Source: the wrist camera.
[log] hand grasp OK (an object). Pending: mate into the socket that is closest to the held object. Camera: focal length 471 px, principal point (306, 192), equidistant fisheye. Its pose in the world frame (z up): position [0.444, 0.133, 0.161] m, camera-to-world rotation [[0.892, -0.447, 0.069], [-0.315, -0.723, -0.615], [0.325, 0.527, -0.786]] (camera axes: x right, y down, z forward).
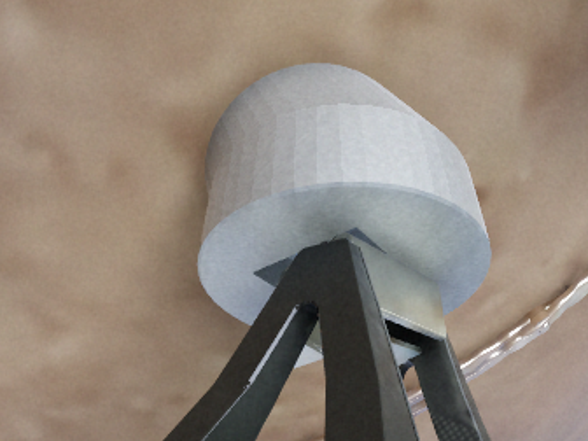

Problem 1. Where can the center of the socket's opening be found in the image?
(345, 284)
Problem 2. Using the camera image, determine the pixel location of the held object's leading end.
(359, 274)
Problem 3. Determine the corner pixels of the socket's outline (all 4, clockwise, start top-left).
(251, 272), (356, 226), (430, 292), (337, 324)
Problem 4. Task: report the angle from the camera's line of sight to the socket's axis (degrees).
59.4 deg
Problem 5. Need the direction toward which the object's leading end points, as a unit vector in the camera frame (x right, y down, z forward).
[0.02, -0.76, 0.65]
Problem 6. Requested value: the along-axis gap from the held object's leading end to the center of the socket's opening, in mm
1 mm
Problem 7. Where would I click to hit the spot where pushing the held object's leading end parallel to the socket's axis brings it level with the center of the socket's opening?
(359, 272)
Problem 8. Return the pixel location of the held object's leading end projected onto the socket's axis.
(345, 286)
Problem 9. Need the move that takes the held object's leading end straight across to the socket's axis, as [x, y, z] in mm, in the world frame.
[-4.2, -4.5, -2.4]
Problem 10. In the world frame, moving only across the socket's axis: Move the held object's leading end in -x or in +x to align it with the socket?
-x
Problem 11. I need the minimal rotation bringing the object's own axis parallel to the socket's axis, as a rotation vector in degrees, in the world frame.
[-1, 0, 0]
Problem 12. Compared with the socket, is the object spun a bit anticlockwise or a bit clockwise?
anticlockwise
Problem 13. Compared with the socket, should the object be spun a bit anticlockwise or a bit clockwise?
clockwise
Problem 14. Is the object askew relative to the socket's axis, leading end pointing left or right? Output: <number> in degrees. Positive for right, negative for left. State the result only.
+0.3
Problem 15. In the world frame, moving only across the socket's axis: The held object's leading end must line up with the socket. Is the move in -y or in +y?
-y
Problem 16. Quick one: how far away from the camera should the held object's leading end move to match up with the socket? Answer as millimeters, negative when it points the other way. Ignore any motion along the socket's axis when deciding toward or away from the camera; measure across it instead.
+6
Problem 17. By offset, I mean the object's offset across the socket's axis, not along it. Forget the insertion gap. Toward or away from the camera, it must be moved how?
Away from the camera
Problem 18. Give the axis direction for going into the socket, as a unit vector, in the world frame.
[0.39, 0.13, -0.91]
